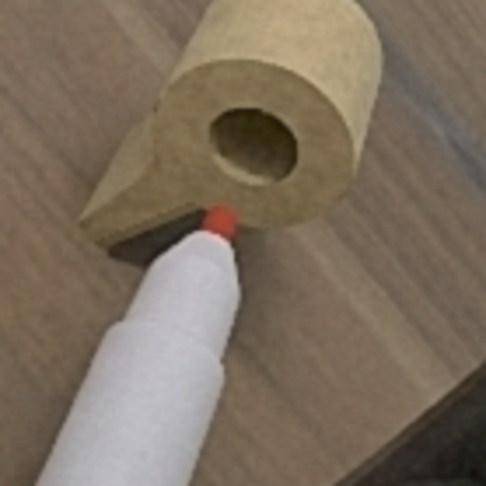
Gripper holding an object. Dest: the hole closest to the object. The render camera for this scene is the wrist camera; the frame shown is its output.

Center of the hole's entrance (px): (252, 146)
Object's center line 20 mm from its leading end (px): (182, 315)
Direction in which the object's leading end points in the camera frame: [0.28, -0.62, 0.73]
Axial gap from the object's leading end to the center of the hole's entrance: 12.1 mm
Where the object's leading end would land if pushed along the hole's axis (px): (246, 156)
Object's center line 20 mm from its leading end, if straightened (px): (189, 300)
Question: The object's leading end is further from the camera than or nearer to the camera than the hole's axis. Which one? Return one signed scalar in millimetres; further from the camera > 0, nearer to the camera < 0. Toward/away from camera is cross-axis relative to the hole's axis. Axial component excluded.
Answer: 2.2
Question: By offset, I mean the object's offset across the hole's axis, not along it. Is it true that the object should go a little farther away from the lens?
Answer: No
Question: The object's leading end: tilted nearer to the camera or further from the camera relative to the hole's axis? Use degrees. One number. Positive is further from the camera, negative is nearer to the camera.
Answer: -10
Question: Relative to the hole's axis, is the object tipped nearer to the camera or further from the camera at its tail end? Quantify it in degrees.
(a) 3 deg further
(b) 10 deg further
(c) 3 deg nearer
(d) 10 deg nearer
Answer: b
